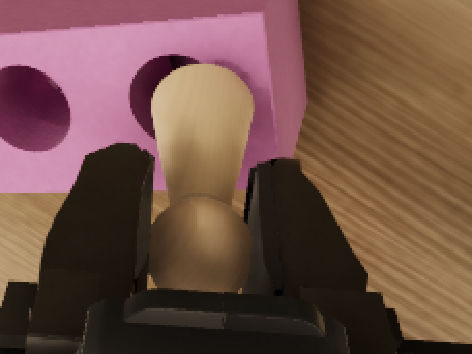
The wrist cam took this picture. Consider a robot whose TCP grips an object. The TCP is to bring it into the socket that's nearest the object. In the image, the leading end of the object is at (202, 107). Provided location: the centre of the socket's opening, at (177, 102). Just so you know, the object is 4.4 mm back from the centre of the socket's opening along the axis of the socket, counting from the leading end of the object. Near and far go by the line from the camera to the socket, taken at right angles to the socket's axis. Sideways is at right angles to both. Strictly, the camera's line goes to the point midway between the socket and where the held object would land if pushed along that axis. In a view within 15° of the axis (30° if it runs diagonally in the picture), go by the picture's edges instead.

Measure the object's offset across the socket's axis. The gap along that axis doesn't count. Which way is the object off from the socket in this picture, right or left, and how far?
Right, 6 mm
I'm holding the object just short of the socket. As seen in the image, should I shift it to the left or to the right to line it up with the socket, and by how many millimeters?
To the left, 6 mm
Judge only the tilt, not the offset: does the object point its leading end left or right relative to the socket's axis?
Left
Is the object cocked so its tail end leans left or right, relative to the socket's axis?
Right
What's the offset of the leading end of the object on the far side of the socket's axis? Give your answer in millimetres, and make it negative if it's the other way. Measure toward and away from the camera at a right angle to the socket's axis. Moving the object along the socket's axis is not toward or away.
-4
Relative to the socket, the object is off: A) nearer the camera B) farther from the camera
A
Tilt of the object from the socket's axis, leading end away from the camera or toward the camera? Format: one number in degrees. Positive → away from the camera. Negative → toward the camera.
-1
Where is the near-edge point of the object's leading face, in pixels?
(226, 68)
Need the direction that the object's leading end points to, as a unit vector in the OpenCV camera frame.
[0.05, -0.58, 0.81]
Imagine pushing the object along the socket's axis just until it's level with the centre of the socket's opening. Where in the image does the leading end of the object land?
(206, 100)
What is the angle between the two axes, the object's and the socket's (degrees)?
14
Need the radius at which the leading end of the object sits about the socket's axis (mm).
7
